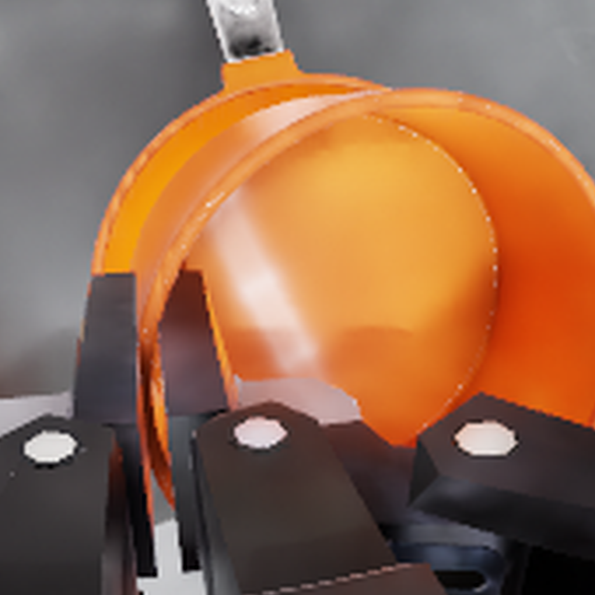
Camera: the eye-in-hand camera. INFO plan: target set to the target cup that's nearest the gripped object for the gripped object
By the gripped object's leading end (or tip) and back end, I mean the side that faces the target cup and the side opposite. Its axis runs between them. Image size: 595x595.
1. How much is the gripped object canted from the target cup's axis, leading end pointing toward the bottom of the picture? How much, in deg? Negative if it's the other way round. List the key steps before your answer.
Leading end at (329, 300)
30 mm back along its center line: (402, 358)
If it were straight, that would be at (368, 303)
The difference has a component of 57.0 px toward the bottom of the picture
At about 7.29 px/mm, that's 57.0 / 7.29 = 7.8 mm
Its back end leans asin(7.8 / 30) = 15° that way, so its leading end points toward the top of the picture
=> -15
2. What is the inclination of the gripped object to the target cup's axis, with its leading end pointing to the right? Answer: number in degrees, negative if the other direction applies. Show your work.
Leading end at (329, 300)
30 mm back along its center line: (402, 358)
If it were straight, that would be at (368, 303)
The difference has a component of 35.9 px to the right
At about 7.13 px/mm, that's 35.9 / 7.13 = 5.0 mm
Its back end leans asin(5.0 / 30) = 10° that way, so its leading end points to the left
=> -10
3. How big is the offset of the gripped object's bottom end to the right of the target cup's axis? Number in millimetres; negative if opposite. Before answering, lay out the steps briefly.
Leading end at (329, 300), target cup at (319, 293)
Gap along the axis ≈ 17.0 mm
Pushed straight in, it lands at (314, 299)
Its miss has a component of 4.7 px to the left
Scale that way ≈ 5.1 px/mm
Offset = 4.7 / 5.1 = 0.9 mm
=> -0.9
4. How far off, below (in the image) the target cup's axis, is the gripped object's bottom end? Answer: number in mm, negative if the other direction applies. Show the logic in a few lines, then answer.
Leading end at (329, 300), target cup at (319, 293)
Gap along the axis ≈ 17.0 mm
Pushed straight in, it lands at (314, 299)
Its miss has a component of 6.3 px toward the bottom of the picture
Scale that way ≈ 5.14 px/mm
Offset = 6.3 / 5.14 = 1.2 mm
=> 1.2
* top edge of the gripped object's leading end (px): (347, 96)
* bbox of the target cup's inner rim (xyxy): [104, 84, 517, 502]
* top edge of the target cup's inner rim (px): (317, 81)
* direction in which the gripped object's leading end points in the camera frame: [-0.28, -0.09, 0.96]
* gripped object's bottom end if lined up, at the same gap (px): (335, 293)
